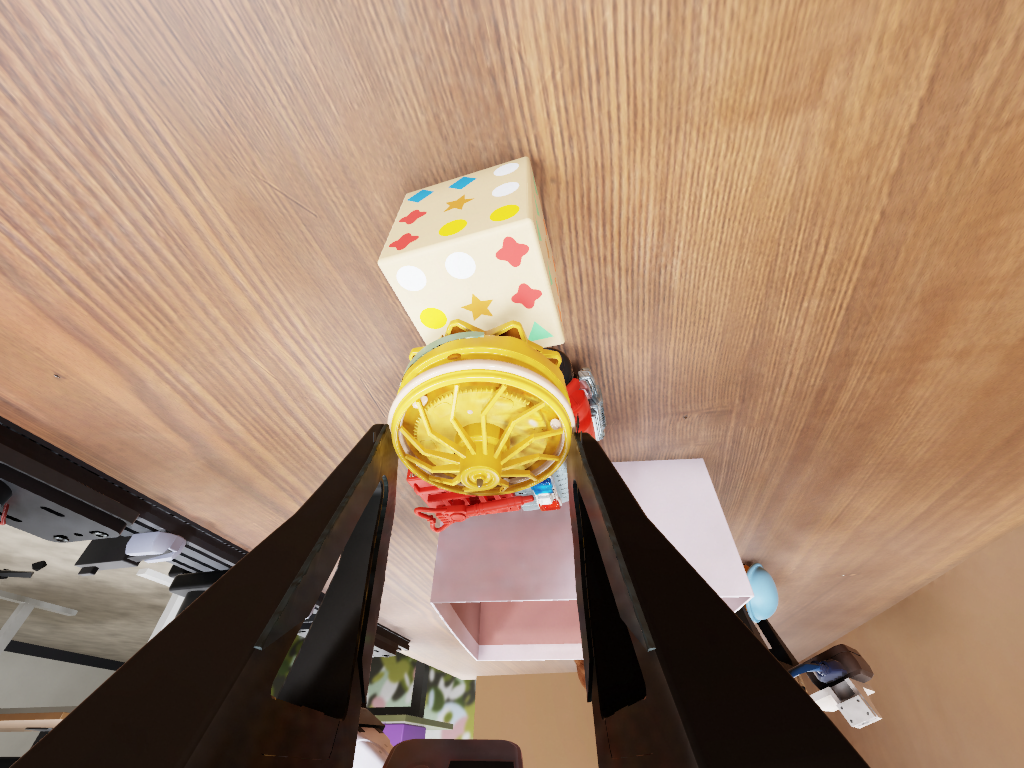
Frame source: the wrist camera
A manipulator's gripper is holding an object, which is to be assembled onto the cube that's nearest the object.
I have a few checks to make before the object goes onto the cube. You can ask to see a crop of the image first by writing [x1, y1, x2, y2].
[200, 140, 600, 540]
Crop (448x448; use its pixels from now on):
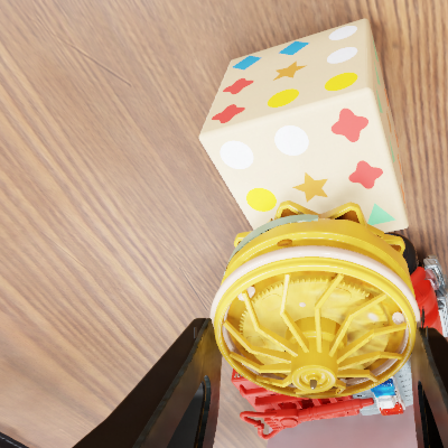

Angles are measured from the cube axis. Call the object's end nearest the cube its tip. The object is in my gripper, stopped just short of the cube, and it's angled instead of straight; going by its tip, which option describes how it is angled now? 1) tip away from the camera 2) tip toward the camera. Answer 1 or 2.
1

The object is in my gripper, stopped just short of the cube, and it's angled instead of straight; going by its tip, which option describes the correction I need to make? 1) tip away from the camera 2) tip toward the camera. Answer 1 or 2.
2

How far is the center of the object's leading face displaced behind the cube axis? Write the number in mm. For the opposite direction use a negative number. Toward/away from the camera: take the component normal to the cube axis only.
10.9

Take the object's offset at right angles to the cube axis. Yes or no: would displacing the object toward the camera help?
Yes

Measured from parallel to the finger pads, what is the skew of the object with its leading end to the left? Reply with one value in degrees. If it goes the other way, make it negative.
0

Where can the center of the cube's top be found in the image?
[312, 188]

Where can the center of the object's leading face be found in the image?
[320, 273]

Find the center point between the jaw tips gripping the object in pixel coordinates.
[316, 334]

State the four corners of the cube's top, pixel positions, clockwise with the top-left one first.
[196, 138], [372, 87], [410, 229], [270, 260]

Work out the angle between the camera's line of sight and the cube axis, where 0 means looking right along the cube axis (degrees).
37

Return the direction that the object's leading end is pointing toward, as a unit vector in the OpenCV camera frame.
[-0.01, -0.65, 0.76]

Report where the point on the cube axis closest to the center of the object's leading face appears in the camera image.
[307, 243]

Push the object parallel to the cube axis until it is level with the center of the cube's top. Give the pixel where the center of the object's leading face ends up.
[323, 217]

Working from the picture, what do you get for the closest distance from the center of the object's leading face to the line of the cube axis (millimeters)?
11.6
